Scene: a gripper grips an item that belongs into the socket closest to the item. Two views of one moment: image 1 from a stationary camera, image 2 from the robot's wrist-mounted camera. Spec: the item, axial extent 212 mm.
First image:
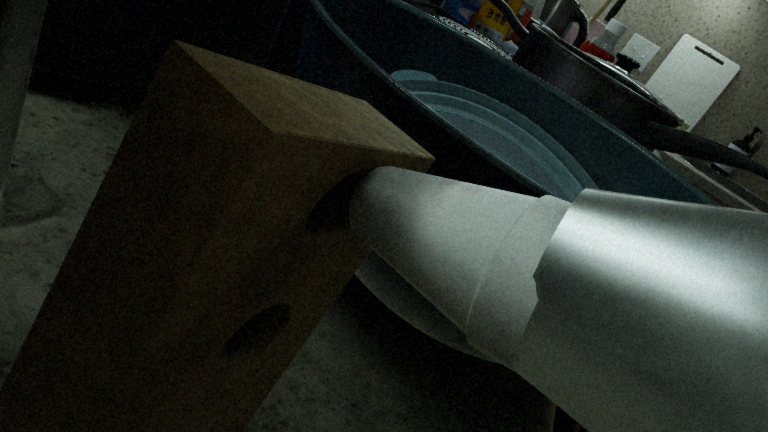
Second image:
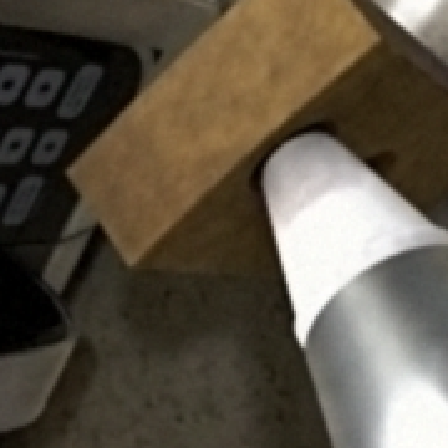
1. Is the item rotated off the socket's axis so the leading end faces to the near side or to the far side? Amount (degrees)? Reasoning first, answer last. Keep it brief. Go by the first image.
If it were straight, the item would be seen about 67° from end-on
It's seen about 61° from end-on
Its tail end leans 67 - 61 = 6° to the near side, so its leading end points to the far side
So: far side, 6°
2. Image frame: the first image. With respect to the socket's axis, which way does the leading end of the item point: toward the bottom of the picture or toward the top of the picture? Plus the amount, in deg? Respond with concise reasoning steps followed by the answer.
Leading end at (365, 197)
50 mm back along its center line: (569, 292)
If it were straight, that would be at (532, 349)
The difference has a component of 64.4 px toward the top of the picture
At about 5.0 px/mm, that's 64.4 / 5.0 = 12.9 mm
Its tail end leans asin(12.9 / 50) = 15° that way, so its leading end points toward the bottom of the picture
So: down, 15°
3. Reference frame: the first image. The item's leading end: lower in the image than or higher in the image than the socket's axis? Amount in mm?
higher, 5.5 mm
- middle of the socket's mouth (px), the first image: (342, 207)
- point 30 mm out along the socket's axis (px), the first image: (434, 293)
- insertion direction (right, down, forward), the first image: [-0.69, -0.63, 0.35]
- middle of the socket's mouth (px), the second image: (293, 156)
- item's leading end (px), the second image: (296, 156)
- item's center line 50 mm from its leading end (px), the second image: (403, 332)
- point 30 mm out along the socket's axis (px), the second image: (370, 260)
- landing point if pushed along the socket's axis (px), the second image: (290, 147)
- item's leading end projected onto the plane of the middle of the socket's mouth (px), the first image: (358, 190)
